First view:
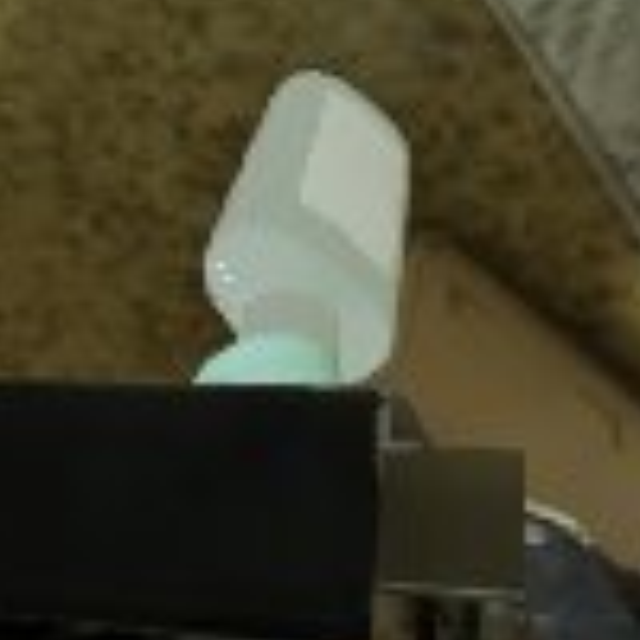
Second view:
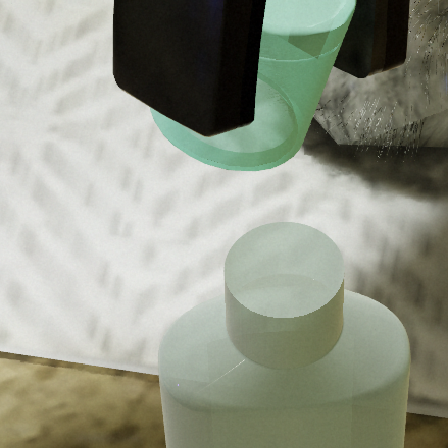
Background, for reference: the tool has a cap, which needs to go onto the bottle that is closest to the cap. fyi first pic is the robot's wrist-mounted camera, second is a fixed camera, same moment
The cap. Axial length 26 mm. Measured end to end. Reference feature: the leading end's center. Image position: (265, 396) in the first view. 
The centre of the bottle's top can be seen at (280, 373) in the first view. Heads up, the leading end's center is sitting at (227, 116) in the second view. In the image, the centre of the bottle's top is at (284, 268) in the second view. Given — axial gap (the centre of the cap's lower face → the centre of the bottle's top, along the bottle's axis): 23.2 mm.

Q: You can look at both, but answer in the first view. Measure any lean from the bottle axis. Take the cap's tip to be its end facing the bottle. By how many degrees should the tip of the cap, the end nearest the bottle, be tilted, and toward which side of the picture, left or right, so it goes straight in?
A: 18° to the right

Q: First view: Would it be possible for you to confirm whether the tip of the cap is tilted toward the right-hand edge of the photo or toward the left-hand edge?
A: It is tilted toward the left-hand edge.

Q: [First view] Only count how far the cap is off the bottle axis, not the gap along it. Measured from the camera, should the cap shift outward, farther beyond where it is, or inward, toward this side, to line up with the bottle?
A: Outward

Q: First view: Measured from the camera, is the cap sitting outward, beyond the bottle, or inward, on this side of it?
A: Inward

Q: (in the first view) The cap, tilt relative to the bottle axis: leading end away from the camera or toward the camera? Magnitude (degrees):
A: Toward, 3 degrees

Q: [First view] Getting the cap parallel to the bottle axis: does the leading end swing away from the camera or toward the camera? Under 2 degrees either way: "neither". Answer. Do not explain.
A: Away
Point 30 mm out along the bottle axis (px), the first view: (251, 487)
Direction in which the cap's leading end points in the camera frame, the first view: [0.00, -0.57, 0.82]
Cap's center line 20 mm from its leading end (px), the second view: (264, 8)
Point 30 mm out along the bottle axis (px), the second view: (281, 135)
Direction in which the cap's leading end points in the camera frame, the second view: [-0.26, 0.66, 0.71]
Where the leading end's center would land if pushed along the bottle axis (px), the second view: (231, 219)
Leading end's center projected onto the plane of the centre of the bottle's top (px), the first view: (287, 314)

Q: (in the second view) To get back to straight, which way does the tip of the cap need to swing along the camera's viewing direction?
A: Away from the camera

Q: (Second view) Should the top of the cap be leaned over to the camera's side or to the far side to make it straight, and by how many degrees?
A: To the camera's side, 7 degrees.
